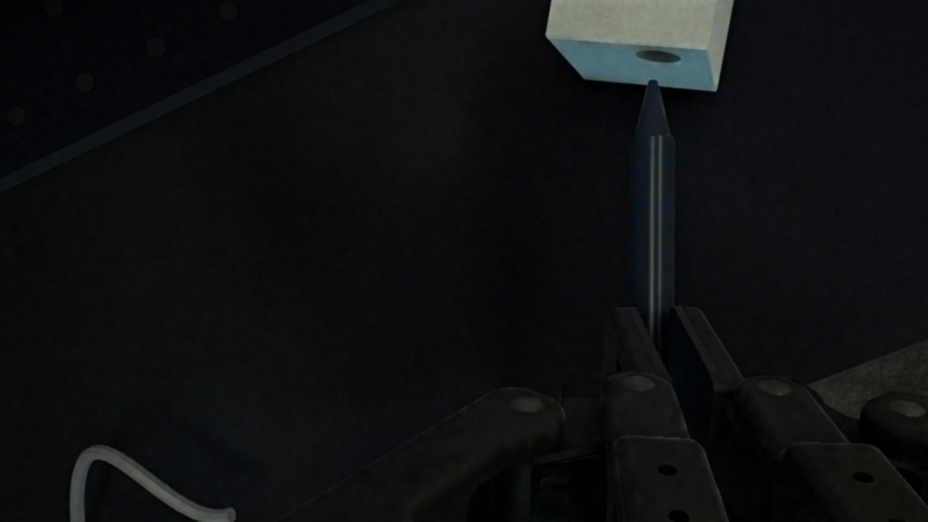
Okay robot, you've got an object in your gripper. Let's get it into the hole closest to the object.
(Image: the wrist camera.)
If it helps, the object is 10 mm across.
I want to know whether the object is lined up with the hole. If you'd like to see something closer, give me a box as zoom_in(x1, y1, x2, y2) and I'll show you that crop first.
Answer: zoom_in(500, 0, 750, 250)
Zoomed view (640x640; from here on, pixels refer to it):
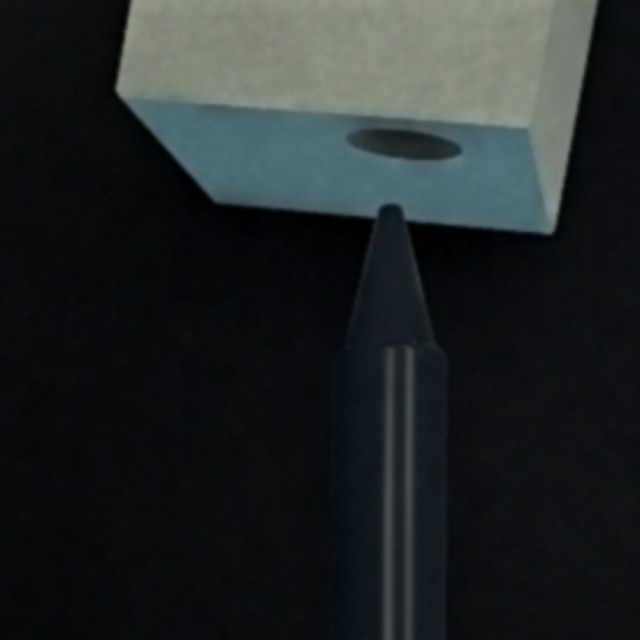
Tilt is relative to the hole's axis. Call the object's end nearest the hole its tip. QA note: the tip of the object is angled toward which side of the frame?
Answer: Left
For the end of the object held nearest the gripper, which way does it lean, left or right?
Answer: right
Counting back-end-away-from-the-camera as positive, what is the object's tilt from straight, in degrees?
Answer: -8 degrees
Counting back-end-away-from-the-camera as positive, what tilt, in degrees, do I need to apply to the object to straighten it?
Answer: 8 degrees
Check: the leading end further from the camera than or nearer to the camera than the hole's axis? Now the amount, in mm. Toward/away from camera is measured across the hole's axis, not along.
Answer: 6 mm nearer
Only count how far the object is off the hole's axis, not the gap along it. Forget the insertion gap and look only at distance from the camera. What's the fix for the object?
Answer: Move it away from the camera.
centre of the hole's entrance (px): [403, 144]
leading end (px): [390, 206]
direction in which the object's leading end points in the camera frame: [0.04, -0.99, 0.12]
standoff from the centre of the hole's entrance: 7 mm
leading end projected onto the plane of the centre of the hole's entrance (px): [404, 127]
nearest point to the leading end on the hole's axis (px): [389, 220]
